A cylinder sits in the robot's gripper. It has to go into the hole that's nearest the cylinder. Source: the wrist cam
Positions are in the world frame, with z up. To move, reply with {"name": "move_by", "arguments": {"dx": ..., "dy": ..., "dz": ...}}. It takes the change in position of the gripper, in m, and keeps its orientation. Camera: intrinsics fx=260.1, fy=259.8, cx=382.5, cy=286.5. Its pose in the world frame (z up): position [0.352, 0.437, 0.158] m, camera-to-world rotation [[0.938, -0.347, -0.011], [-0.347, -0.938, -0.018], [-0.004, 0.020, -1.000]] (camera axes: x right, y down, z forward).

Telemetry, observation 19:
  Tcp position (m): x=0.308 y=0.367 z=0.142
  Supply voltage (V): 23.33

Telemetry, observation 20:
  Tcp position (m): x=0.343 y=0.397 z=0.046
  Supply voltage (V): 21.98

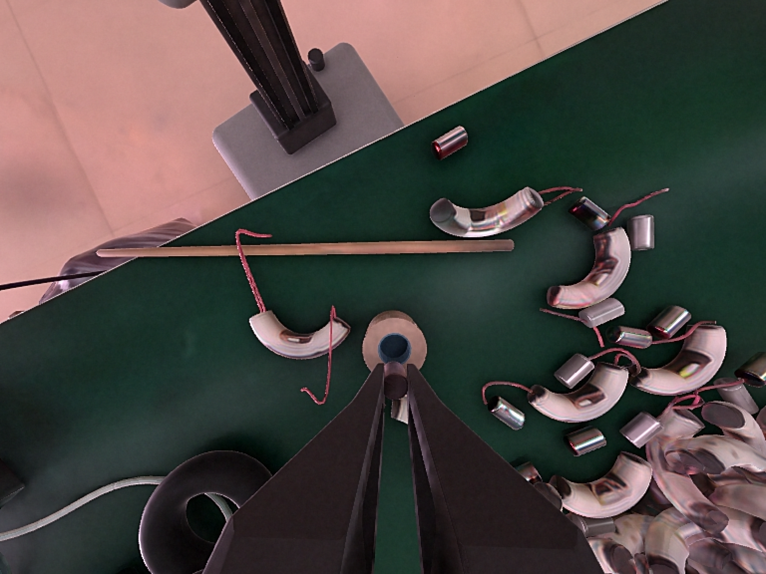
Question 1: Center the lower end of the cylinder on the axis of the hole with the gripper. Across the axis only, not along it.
{"name": "move_by", "arguments": {"dx": 0.004, "dy": 0.009, "dz": 0.000}}

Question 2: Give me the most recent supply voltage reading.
21.98 V
